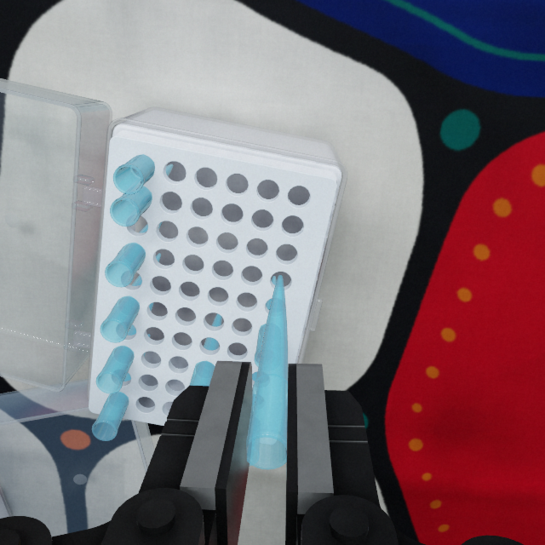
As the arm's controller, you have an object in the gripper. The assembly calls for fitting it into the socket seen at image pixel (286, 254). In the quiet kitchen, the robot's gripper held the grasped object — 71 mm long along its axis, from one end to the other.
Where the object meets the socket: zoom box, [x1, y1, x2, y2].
[180, 170, 340, 330]
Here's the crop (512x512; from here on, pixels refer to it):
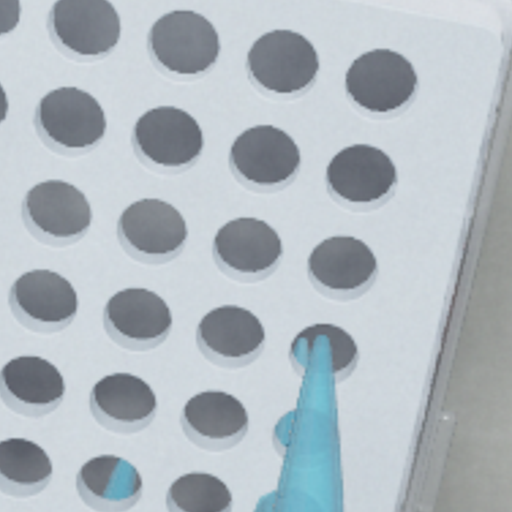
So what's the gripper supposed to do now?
Swing the object's back end 6 degrees to the near side, pivoting on its leading end. Move the object 2 mm right and 4 mm to the far side. Then push it straight in.
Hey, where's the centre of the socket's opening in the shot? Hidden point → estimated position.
(342, 269)
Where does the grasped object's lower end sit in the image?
(321, 342)
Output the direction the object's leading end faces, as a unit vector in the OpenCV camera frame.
[0.05, -0.47, 0.88]
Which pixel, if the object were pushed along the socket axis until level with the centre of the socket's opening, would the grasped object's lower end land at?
(328, 237)
